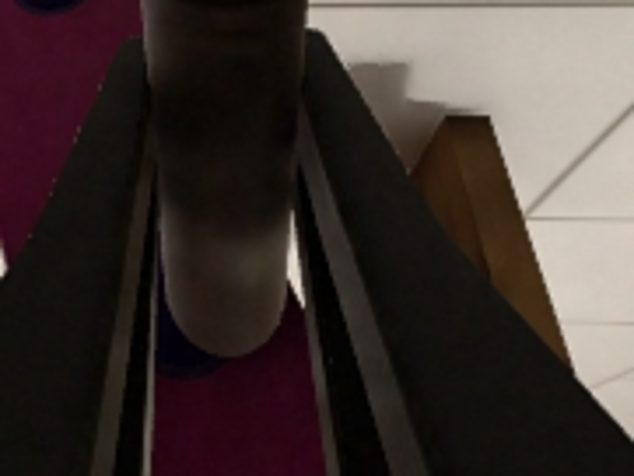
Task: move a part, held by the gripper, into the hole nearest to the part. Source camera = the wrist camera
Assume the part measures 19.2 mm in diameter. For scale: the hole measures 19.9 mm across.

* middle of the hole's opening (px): [183, 288]
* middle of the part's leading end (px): [224, 283]
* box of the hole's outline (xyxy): [125, 218, 241, 367]
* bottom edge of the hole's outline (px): [184, 367]
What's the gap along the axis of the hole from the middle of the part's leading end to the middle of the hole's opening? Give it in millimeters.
Can't tell exactly when looking along the axis: probably 3 to 19 mm. A look from the side would settle it.
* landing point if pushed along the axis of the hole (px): [224, 296]
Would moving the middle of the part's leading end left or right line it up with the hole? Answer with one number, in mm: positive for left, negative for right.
7
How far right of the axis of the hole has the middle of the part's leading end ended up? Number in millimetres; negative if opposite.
7
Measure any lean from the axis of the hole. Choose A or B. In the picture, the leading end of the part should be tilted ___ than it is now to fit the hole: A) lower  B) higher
B
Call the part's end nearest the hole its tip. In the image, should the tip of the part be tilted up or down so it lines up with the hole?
up
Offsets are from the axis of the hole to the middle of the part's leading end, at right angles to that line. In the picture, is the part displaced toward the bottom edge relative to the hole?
Yes
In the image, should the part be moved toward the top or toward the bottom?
Top
